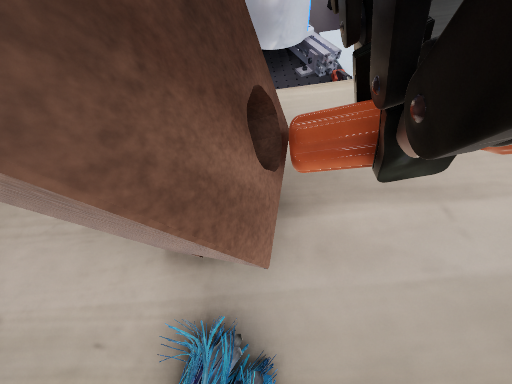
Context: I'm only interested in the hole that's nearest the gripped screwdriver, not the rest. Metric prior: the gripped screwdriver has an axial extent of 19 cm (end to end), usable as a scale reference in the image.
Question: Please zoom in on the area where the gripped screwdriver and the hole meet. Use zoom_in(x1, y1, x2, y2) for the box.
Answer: zoom_in(180, 20, 370, 210)
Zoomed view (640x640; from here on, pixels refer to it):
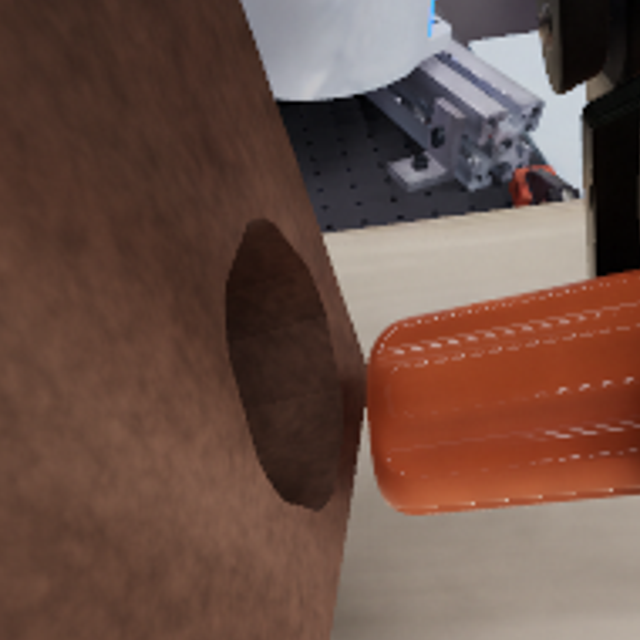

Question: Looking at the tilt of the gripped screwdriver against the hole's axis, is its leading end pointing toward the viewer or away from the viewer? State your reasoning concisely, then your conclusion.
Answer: If it were straight, the gripped screwdriver would be seen about 75° from end-on
It's seen about 85° from end-on
Its tail end leans 85 - 75 = 10° away from the viewer, so its leading end points toward the viewer
Answer: toward

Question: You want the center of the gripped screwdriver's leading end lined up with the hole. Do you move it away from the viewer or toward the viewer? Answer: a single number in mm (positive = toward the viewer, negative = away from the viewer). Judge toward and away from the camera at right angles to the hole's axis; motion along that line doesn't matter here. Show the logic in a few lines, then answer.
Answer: Leading end at x=373, y=427, hole at x=297, y=376
Gap along the axis ≈ 3.9 mm
Pushed straight in, it lands at x=350, y=431
Its miss has a component of 43.5 px away from the viewer
Scale that way ≈ 2.31 px/mm
Offset = 43.5 / 2.31 = 18.8 mm
Answer: 18.8

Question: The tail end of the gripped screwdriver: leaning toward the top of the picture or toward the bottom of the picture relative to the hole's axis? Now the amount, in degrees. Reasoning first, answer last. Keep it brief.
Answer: Leading end at x=373, y=427
30 mm back along its center line: x=593, y=395
If it were straight, that would be at x=600, y=387
The difference has a component of 7.9 px toward the bottom of the picture
At about 7.72 px/mm, that's 7.9 / 7.72 = 1.0 mm
Its tail end leans asin(1.0 / 30) = 2° that way, so its leading end points toward the top of the picture
Answer: 2° down

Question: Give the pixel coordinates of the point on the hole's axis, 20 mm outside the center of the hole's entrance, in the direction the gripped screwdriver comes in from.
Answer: x=465, y=336

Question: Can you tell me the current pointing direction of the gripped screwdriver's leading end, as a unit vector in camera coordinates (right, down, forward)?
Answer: [-0.94, 0.06, 0.32]

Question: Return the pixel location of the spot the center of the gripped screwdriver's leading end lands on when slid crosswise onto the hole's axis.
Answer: x=326, y=369

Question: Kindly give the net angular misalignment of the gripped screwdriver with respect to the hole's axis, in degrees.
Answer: 9
